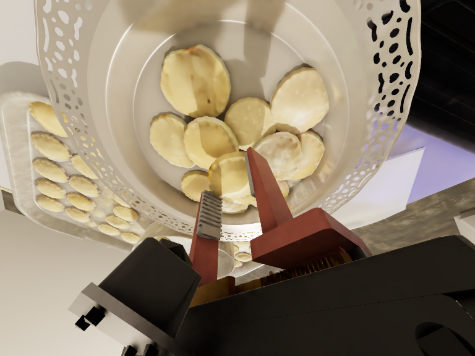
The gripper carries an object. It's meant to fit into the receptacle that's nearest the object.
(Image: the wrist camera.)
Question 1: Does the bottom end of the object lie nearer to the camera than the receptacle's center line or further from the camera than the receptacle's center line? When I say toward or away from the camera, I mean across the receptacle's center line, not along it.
further
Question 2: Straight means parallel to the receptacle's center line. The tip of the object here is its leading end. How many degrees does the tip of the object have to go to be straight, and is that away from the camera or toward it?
5°, away from the camera
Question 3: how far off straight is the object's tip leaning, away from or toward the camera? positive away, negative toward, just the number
-5°
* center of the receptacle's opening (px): (220, 152)
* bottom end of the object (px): (235, 178)
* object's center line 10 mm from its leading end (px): (235, 186)
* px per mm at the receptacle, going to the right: 1.0
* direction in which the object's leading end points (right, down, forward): [-0.07, -0.69, 0.72]
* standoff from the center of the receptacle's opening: 22.2 mm
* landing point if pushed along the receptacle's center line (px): (236, 164)
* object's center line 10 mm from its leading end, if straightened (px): (234, 185)
